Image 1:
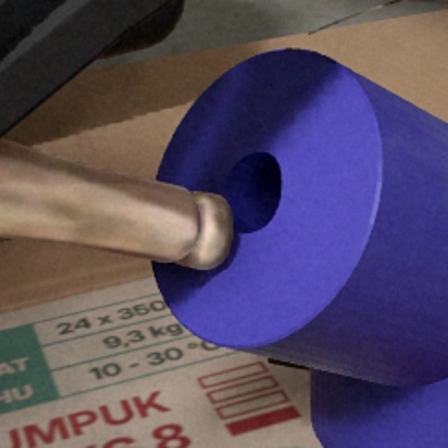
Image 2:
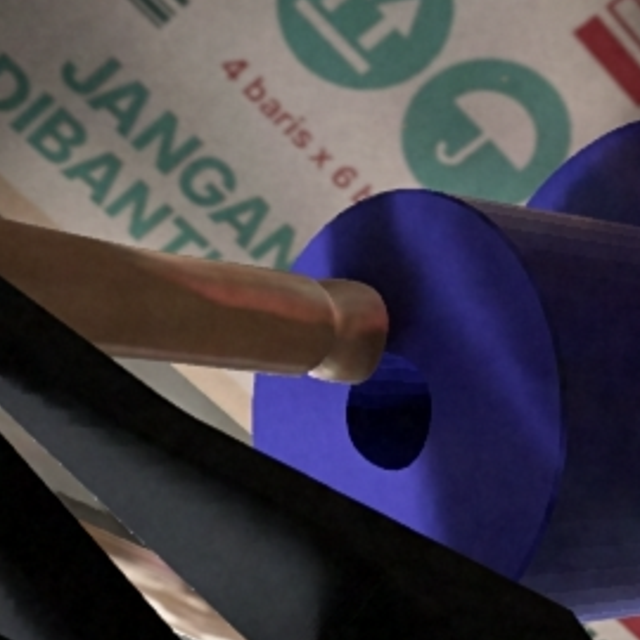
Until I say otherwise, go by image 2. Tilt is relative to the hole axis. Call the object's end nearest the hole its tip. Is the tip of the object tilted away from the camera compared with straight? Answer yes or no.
no
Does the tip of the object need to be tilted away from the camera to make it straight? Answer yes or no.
yes
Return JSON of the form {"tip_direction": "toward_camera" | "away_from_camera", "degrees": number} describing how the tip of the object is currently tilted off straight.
{"tip_direction": "toward_camera", "degrees": 4}
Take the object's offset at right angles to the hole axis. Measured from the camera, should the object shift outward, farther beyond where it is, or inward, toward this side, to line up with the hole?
Inward
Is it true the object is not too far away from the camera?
No
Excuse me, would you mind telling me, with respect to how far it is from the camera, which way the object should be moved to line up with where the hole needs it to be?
Nearer the camera
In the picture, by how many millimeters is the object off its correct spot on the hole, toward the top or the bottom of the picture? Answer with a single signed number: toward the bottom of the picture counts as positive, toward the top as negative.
-10 mm
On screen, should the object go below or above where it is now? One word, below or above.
below
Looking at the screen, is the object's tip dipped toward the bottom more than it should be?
Yes
